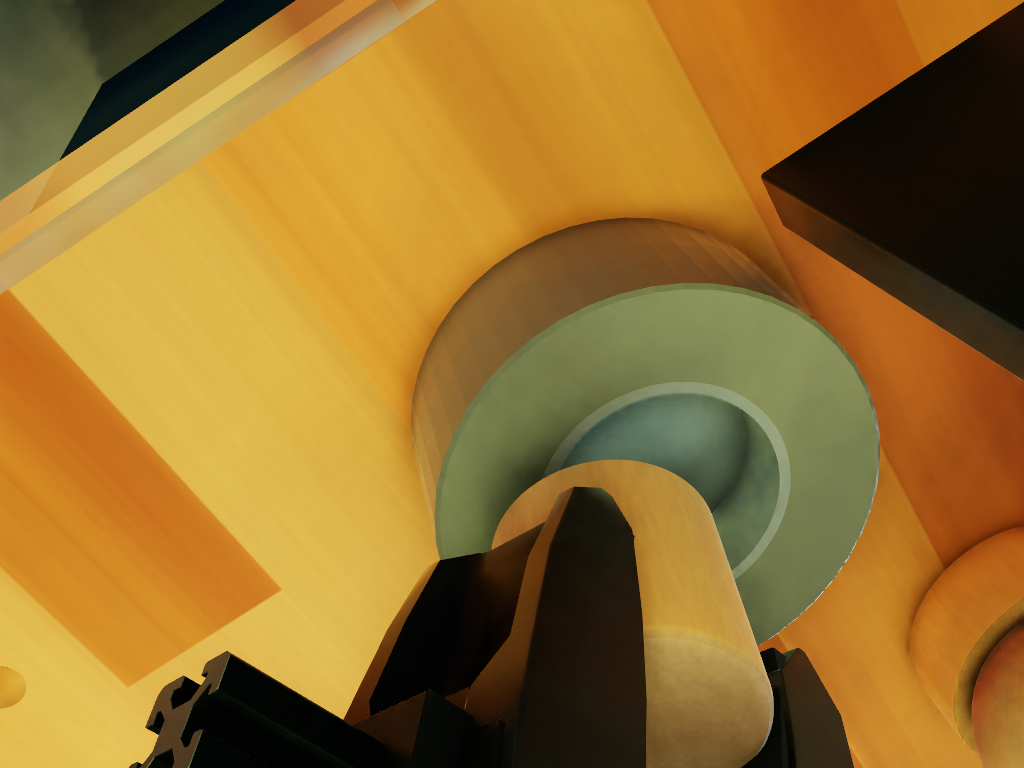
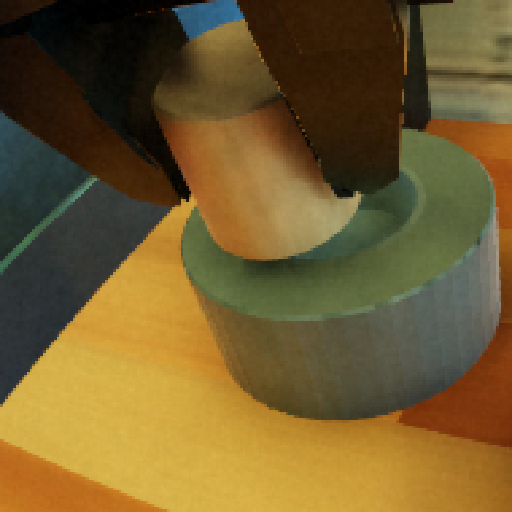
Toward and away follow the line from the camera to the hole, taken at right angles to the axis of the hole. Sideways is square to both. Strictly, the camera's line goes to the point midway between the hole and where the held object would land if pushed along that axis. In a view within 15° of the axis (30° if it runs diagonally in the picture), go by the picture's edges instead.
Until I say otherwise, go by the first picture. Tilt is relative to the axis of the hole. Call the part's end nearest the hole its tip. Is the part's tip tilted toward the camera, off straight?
Yes.

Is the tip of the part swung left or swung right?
It's swung right.

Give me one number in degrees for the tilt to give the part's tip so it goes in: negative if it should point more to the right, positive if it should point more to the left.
+8.7°

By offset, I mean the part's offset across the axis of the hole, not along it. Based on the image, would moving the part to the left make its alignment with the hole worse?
Yes

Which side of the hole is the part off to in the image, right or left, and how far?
Left, 9.9 mm

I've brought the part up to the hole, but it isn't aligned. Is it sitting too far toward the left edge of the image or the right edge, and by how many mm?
The left edge, 9.9 mm
